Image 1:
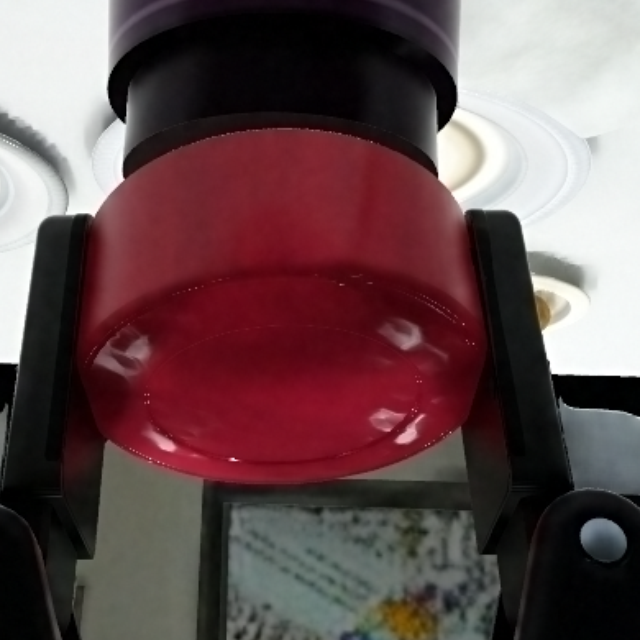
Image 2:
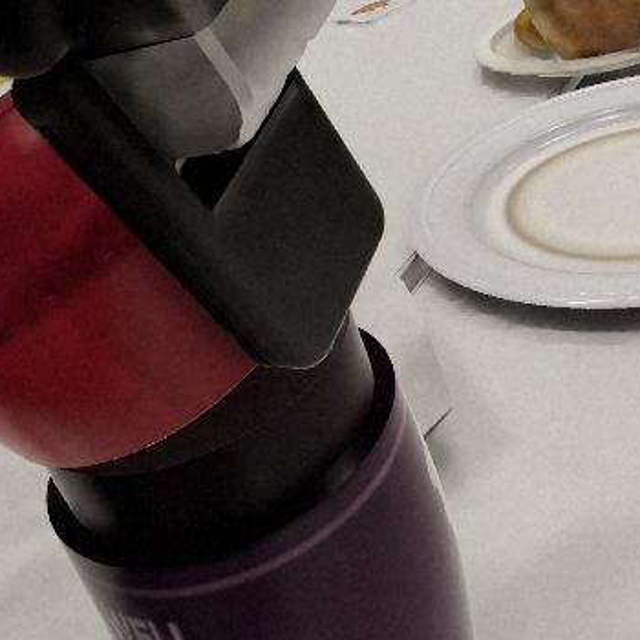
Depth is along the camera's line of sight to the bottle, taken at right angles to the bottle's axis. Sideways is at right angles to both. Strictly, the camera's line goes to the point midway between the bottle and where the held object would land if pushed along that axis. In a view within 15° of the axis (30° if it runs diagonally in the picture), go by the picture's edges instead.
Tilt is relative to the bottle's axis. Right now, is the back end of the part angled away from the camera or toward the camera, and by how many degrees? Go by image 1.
Toward the camera, 20 degrees
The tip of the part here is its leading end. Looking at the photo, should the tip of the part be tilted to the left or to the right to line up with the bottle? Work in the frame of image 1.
To the right.
